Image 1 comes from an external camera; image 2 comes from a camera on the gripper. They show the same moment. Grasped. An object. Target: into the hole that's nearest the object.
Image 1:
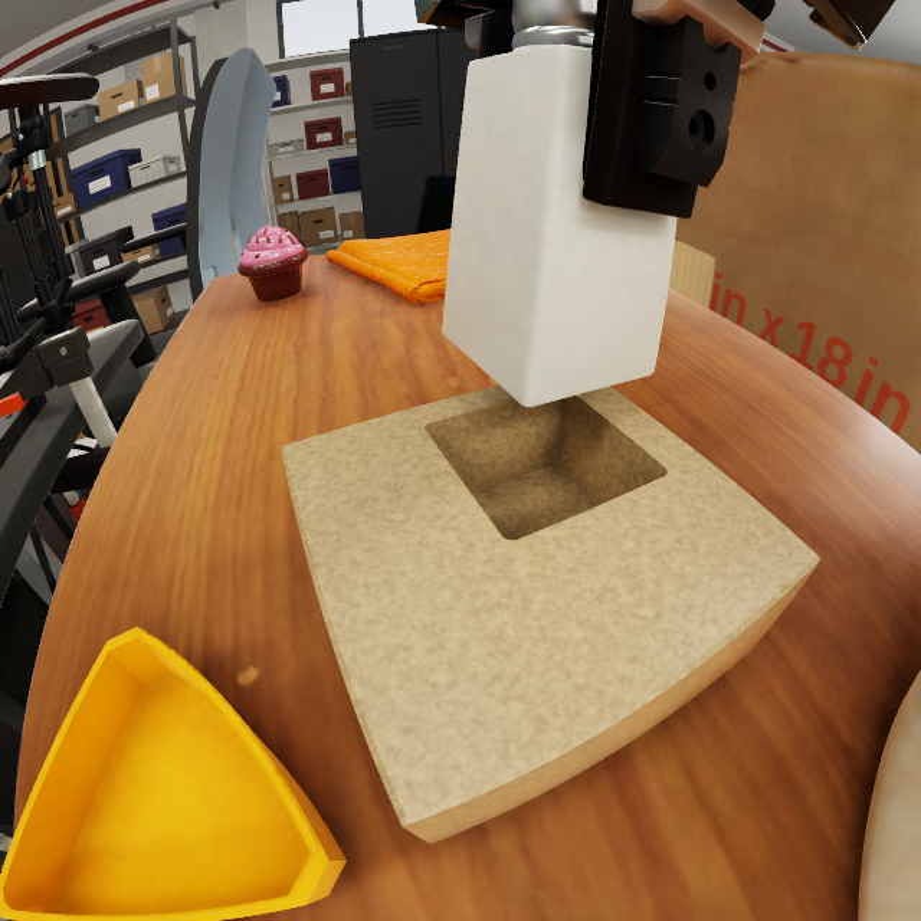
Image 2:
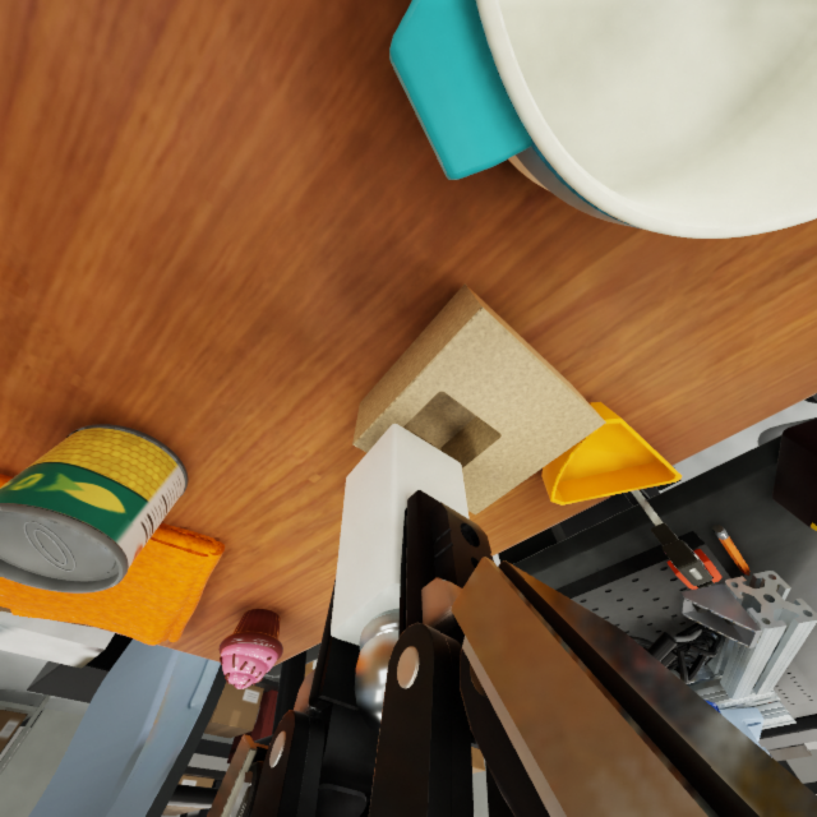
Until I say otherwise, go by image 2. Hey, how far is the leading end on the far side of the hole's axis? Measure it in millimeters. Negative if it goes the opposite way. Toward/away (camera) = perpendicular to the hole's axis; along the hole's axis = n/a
4
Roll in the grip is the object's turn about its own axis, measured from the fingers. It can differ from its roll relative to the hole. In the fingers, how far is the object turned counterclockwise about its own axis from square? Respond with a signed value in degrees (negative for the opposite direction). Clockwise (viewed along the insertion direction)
1
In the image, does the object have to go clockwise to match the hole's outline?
Yes.
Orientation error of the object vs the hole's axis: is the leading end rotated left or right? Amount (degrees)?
0°
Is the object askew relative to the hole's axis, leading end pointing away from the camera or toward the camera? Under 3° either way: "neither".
Away
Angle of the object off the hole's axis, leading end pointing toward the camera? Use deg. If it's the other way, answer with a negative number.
-4
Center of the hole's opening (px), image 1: (542, 447)
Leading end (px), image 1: (546, 352)
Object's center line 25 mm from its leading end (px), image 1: (559, 242)
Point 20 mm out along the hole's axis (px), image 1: (550, 357)
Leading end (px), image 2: (403, 470)
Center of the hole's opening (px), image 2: (443, 440)
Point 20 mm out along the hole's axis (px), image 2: (449, 473)
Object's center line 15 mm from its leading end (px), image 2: (403, 496)
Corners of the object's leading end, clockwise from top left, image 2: (394, 420), (462, 463), (411, 511), (345, 477)
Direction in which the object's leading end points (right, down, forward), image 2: [-0.03, -0.50, 0.87]
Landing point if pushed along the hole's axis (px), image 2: (402, 451)
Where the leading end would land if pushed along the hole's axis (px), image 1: (542, 399)
